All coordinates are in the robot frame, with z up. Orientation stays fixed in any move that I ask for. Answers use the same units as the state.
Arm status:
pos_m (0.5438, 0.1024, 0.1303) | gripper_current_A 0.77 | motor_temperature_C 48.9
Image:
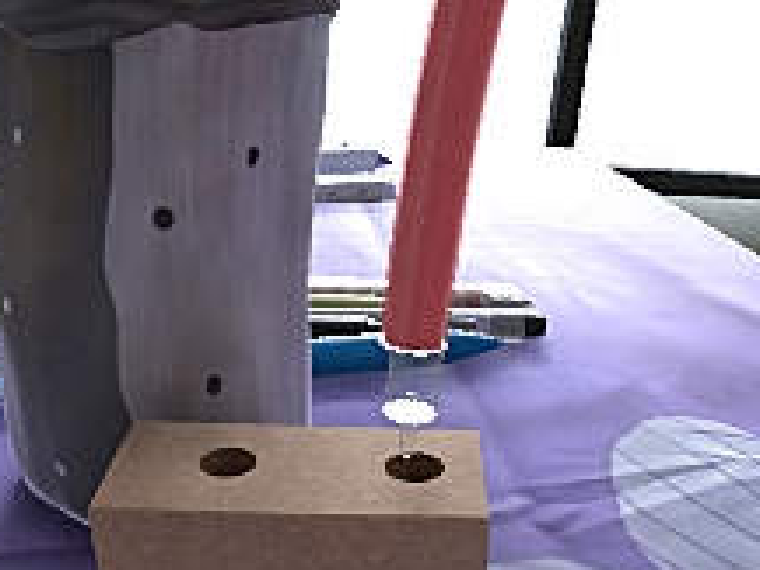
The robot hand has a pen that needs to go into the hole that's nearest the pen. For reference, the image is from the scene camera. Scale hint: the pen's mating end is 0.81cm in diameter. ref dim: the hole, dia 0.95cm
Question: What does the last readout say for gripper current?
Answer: 0.77 A
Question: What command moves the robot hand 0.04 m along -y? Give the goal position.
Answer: (0.5438, 0.0624, 0.1303)
